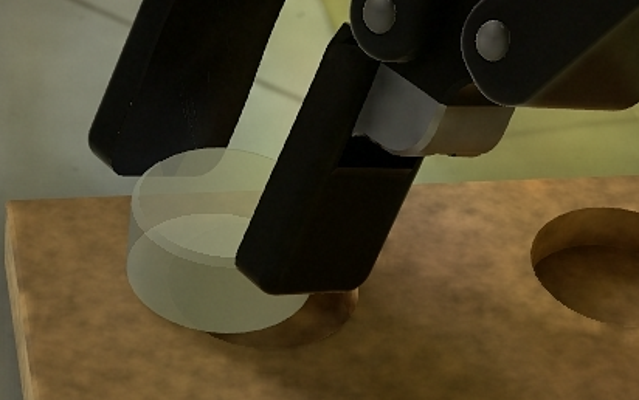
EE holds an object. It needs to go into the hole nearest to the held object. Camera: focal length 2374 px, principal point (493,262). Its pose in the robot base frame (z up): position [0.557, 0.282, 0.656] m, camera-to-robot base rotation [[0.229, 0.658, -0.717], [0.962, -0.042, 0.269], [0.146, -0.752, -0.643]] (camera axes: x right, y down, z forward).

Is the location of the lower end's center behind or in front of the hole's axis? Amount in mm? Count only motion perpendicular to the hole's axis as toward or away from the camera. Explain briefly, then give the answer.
Lower end at (220,271), hole at (263,283)
Gap along the axis ≈ 0.7 mm
Pushed straight in, it lands at (219,274)
Its miss has a component of 4.3 px away from the viewer
Scale that way ≈ 4.55 px/mm
Offset = 4.3 / 4.55 = 0.9 mm
Final answer: 0.9 mm behind

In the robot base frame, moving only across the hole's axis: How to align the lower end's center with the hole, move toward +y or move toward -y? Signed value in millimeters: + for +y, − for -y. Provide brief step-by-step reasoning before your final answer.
Move to the right ≈ 6.4 mm, along [0.22, 0.98, 0.00]
Move away from the viewer ≈ -0.9 mm, along [-0.98, 0.22, 0.00]
y: 6.4 × 0.98 + -0.9 × 0.22 = 6.1 mm
Final answer: 6.1

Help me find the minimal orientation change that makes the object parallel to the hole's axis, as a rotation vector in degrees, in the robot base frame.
[1, 1, 0]

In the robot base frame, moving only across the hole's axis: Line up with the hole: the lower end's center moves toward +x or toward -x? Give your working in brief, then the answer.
Move to the right ≈ 6.4 mm, along [0.22, 0.98, 0.00]
Move away from the viewer ≈ -0.9 mm, along [-0.98, 0.22, 0.00]
x: 6.4 × 0.22 + -0.9 × -0.98 = 2.3 mm
Final answer: +x

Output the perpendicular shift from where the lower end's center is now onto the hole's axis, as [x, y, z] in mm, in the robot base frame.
[2.3, 6.1, 0.0]

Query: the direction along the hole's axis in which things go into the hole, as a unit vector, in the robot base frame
[0.00, 0.00, -1.00]

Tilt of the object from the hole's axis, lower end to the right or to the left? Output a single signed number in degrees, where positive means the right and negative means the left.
0

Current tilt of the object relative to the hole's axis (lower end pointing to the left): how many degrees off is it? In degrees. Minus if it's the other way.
0
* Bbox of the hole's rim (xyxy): [167, 222, 358, 348]
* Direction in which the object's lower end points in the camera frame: [-0.15, 0.77, 0.62]
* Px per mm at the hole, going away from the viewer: 4.6
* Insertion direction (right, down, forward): [-0.15, 0.75, 0.64]
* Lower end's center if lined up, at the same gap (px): (264,280)
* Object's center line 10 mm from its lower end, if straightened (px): (225,218)
